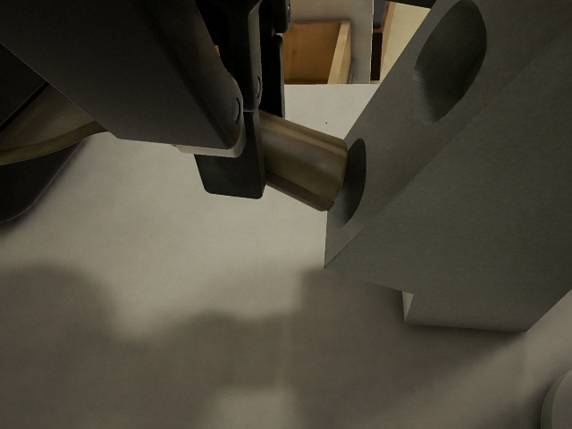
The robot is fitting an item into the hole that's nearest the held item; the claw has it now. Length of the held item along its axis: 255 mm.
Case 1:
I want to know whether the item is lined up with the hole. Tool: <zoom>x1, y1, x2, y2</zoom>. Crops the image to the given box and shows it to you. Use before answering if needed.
<zoom>270, 90, 430, 250</zoom>
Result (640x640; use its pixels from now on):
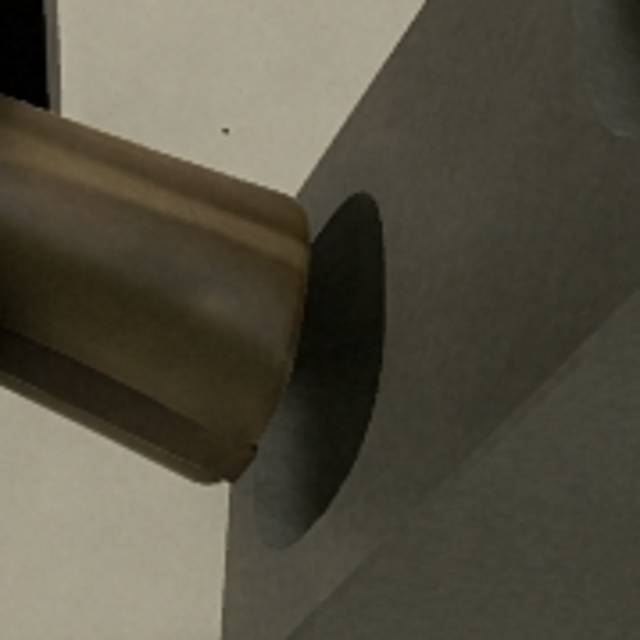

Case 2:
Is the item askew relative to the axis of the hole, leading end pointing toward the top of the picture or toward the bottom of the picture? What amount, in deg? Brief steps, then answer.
Leading end at (265, 347)
20 mm back along its center line: (82, 270)
If it were straight, that would be at (78, 283)
The difference has a component of 12.9 px toward the top of the picture
At about 10.39 px/mm, that's 12.9 / 10.39 = 1.2 mm
Its back end leans asin(1.2 / 20) = 3° that way, so its leading end points toward the bottom of the picture
Answer: 3 degrees down

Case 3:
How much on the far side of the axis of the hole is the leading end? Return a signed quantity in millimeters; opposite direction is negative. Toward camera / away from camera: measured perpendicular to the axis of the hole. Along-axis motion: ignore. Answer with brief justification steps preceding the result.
Leading end at (265, 347), hole at (315, 368)
Gap along the axis ≈ 4.3 mm
Pushed straight in, it lands at (303, 360)
Its miss has a component of 13.7 px to the far side
Scale that way ≈ 3.38 px/mm
Offset = 13.7 / 3.38 = 4.1 mm
Answer: 4.1
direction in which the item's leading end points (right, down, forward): [0.92, 0.35, 0.18]
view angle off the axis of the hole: 70 degrees
